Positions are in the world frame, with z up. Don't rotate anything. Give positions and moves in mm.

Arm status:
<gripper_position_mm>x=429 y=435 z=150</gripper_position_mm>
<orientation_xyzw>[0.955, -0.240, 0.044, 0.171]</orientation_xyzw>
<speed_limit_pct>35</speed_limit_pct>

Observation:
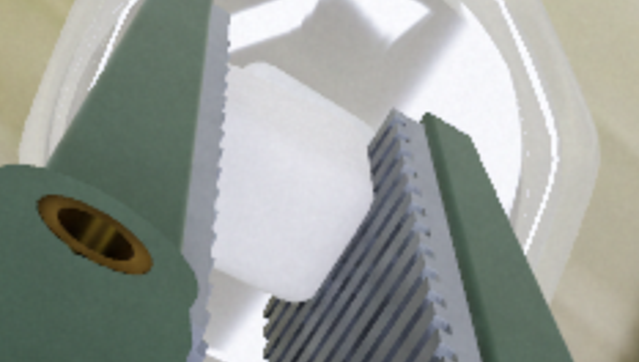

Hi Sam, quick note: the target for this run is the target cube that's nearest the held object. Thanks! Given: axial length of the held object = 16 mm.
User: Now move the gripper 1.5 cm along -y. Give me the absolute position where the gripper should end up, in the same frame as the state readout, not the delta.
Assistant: x=429 y=420 z=150
